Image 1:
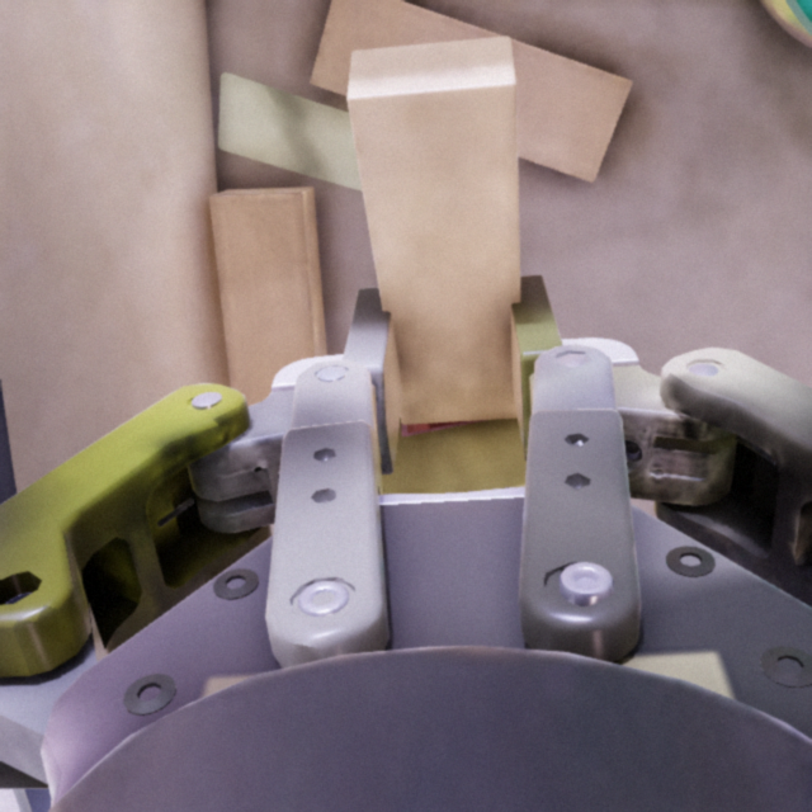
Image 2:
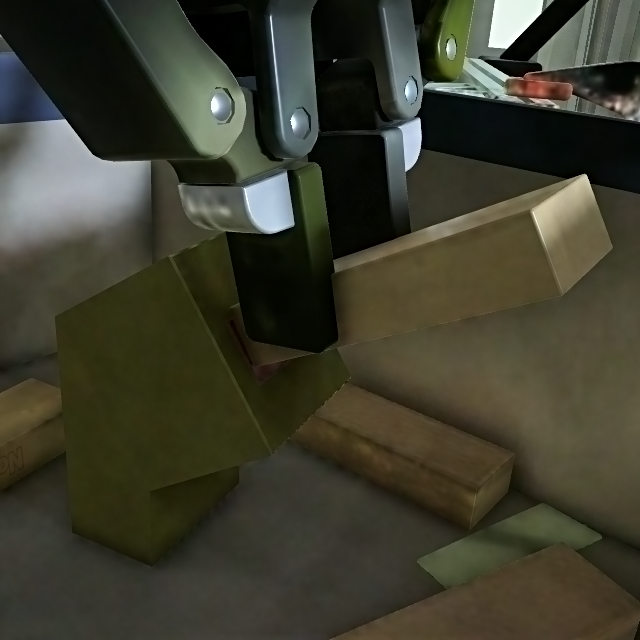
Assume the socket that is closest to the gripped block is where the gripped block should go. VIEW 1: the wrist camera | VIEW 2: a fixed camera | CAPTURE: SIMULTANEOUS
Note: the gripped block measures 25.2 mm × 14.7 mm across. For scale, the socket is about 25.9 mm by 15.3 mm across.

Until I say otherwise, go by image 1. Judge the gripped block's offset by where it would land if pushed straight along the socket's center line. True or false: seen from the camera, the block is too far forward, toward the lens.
True
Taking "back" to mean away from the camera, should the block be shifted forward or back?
back
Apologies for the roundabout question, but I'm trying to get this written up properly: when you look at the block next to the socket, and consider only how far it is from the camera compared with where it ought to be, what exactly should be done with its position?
Move it farther from the camera
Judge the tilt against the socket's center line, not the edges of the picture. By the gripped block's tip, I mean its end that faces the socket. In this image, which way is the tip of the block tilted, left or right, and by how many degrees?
Left, 12 degrees
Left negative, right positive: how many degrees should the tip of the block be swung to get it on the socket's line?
12°
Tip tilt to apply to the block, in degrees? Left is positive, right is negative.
-12°
